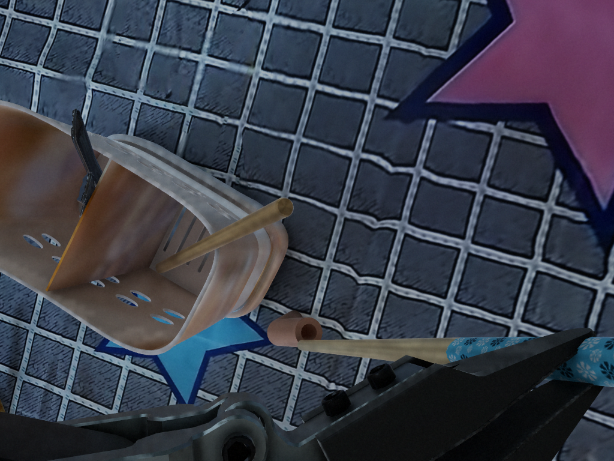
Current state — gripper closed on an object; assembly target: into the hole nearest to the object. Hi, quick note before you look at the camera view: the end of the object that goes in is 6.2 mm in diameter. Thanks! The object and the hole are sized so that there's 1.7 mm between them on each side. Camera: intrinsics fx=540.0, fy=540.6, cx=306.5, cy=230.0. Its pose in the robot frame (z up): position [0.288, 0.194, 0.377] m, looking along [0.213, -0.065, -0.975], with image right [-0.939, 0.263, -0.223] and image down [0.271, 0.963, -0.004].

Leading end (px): x=301, y=345
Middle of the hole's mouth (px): x=308, y=332
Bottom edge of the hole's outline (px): x=308, y=341
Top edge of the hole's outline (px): x=309, y=323
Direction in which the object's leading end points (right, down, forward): [-0.29, 0.18, 0.94]
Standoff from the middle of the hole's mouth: 0.0028 m
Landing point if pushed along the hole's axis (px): x=299, y=345
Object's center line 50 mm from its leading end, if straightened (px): x=342, y=347

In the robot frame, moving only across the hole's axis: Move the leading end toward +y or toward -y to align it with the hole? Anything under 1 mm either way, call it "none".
-y

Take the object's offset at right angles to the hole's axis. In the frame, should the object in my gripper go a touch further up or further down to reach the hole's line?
up

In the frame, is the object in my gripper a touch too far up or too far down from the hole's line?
down

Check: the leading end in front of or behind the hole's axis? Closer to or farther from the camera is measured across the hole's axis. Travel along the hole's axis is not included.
In front

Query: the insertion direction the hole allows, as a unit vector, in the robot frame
[0.61, 0.00, -0.79]

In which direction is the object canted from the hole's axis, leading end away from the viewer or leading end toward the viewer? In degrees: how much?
Away, 7°

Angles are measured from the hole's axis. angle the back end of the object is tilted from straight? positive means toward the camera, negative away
+7°

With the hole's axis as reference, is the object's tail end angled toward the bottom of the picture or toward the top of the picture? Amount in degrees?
0°

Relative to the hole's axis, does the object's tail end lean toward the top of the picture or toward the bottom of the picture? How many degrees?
0°

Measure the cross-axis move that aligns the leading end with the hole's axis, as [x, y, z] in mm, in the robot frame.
[-5.8, -5.0, -4.5]
